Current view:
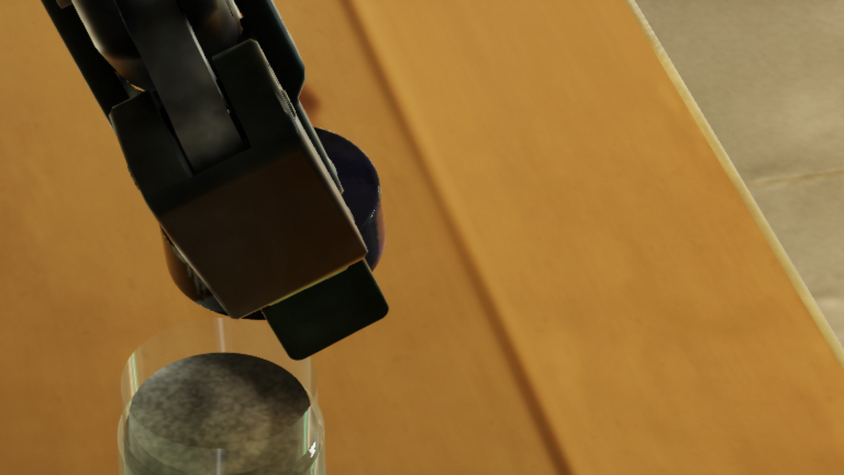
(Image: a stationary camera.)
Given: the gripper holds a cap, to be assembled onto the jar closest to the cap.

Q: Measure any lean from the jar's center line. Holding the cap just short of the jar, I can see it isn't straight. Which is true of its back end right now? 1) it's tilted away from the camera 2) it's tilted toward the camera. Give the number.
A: 2

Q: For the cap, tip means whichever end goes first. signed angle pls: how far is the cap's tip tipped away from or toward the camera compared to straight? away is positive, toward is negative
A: +4°

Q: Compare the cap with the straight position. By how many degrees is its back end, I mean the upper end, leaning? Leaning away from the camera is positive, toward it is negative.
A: -4°

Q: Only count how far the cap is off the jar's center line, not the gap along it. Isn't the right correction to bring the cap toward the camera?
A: Yes

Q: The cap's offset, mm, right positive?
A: 12 mm

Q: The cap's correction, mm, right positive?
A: -12 mm

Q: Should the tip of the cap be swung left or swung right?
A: It should be swung left.

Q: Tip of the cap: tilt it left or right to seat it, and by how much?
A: Left by 6°
